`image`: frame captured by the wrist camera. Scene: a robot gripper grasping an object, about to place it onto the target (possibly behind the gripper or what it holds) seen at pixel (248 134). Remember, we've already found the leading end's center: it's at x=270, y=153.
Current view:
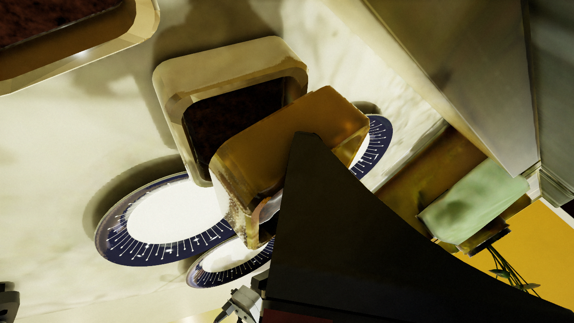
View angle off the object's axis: 66 degrees

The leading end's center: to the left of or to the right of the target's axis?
Right

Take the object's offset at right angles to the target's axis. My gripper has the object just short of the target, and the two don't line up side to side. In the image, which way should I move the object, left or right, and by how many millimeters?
Left, 6.6 mm

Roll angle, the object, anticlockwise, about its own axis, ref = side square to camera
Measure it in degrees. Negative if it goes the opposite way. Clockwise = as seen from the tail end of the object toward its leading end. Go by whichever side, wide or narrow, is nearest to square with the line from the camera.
-23
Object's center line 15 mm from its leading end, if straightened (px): x=280, y=169
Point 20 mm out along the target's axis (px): x=260, y=154
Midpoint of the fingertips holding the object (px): x=317, y=146
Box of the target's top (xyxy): [160, 60, 311, 193]

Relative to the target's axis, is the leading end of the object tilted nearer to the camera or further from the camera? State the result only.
Nearer
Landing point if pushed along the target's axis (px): x=261, y=137
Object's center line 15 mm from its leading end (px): x=284, y=168

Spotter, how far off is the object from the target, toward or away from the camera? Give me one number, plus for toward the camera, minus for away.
-9.6 mm

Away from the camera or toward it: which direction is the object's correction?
Toward the camera.
